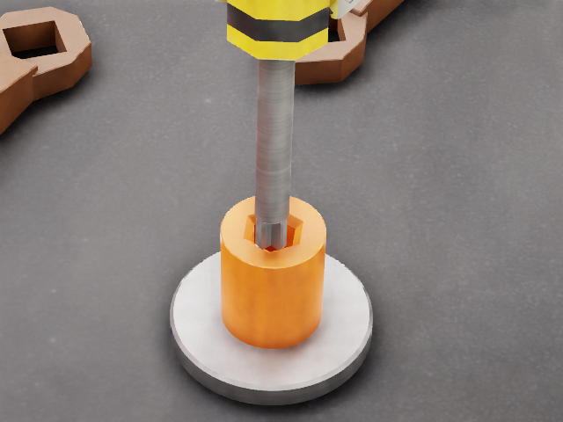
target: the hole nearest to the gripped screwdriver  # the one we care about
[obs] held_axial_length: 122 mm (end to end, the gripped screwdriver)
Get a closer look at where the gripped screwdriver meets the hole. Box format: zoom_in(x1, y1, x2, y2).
zoom_in(200, 150, 380, 330)
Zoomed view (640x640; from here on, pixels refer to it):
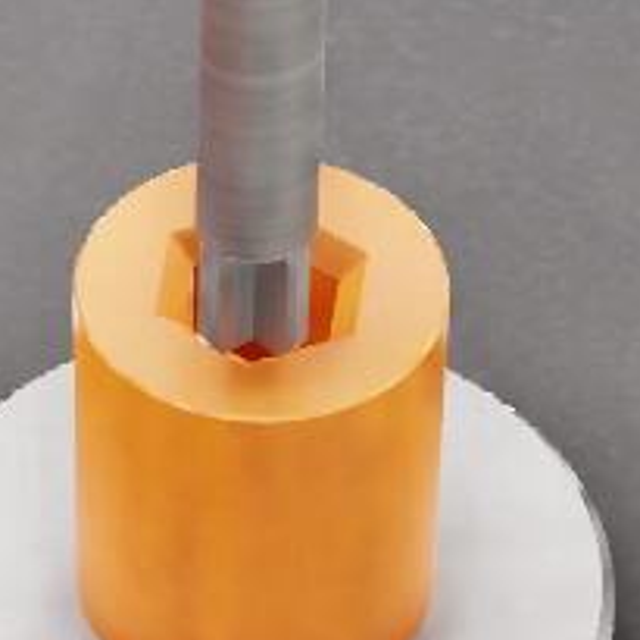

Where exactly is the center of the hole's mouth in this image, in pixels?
(261, 283)

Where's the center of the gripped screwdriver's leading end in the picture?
(252, 330)

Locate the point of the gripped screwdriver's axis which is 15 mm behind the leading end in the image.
(258, 168)

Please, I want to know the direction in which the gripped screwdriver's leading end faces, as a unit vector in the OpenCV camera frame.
[-0.03, 0.79, 0.61]

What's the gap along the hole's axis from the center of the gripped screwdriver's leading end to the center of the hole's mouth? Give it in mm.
2.0 mm

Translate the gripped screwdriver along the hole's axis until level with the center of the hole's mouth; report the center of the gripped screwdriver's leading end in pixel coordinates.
(252, 350)

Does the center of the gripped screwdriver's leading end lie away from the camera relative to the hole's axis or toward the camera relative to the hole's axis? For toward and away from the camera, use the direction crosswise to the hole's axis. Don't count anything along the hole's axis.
toward

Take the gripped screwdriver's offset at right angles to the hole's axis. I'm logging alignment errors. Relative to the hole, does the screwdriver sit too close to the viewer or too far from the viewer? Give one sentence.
It sits too close to the viewer.

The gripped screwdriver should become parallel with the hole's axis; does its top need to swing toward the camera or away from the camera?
toward

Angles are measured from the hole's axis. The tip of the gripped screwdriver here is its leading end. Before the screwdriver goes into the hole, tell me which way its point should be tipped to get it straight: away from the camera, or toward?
Away
